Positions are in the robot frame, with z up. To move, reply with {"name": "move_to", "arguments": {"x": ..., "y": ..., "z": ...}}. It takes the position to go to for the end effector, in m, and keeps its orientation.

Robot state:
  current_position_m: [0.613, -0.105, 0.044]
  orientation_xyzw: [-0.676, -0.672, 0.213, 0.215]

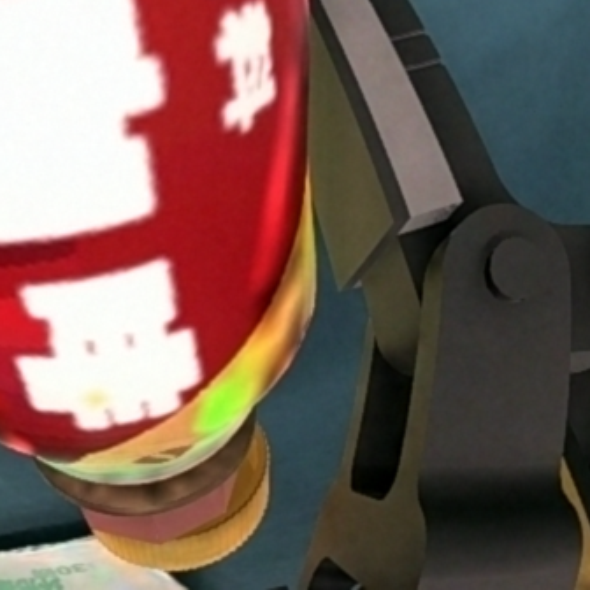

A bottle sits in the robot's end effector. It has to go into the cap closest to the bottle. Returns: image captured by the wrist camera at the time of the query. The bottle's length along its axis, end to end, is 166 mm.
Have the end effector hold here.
{"name": "move_to", "arguments": {"x": 0.613, "y": -0.105, "z": 0.044}}
